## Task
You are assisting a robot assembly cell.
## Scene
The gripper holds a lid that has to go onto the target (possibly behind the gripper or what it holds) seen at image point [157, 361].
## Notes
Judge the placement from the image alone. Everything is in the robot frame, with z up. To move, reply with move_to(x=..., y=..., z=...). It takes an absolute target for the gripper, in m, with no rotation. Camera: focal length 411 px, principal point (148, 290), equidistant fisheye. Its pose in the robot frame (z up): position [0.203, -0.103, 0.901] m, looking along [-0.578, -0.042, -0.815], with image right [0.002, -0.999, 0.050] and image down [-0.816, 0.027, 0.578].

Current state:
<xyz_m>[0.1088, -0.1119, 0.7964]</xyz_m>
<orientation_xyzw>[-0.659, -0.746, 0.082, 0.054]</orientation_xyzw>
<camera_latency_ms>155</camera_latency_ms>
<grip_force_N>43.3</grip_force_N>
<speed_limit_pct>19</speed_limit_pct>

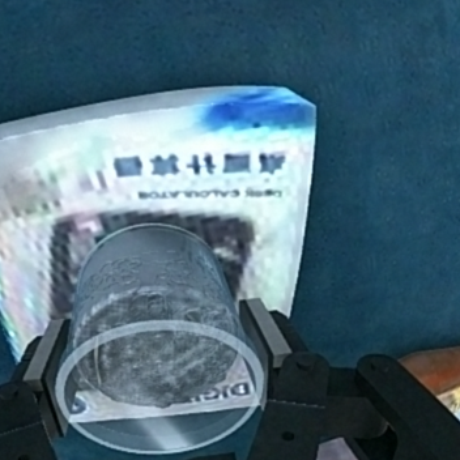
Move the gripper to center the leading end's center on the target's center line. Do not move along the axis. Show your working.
Now at [0.1088, -0.1119, 0.7964]
Move by [-0.0024, -0.0001, 0.0000]
x: 0.1088 - 0.0024 = 0.1064
y: -0.1119 - 0.0001 = -0.1120
z: 0.7964 + 0.0000 = 0.7964
Answer: move_to(x=0.1064, y=-0.1120, z=0.7964)
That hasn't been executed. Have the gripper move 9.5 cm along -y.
move_to(x=0.1088, y=-0.2069, z=0.7964)
